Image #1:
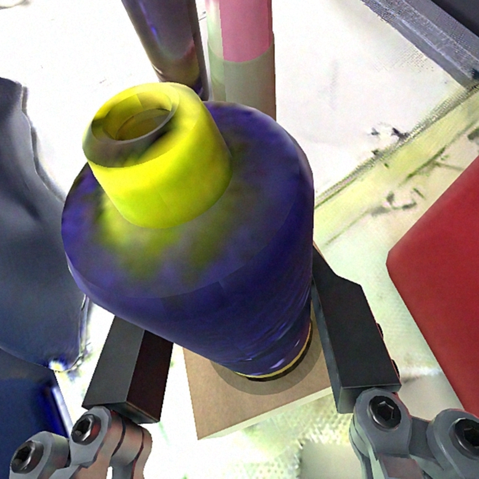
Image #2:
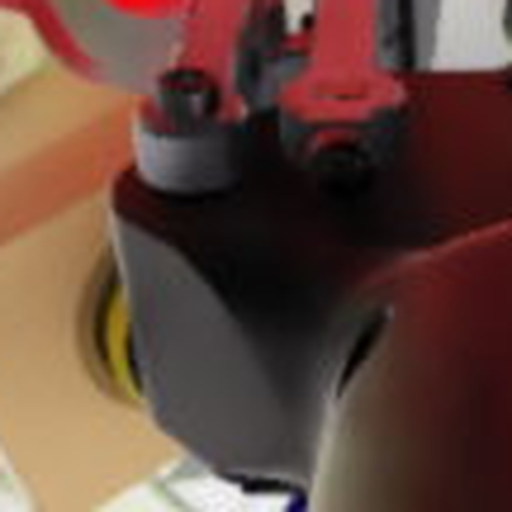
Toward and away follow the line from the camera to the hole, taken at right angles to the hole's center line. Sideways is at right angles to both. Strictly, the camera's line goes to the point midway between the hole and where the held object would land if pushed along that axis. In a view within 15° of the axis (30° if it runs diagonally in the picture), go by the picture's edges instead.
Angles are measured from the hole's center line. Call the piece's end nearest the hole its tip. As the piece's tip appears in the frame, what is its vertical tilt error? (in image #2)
Tip tilted down
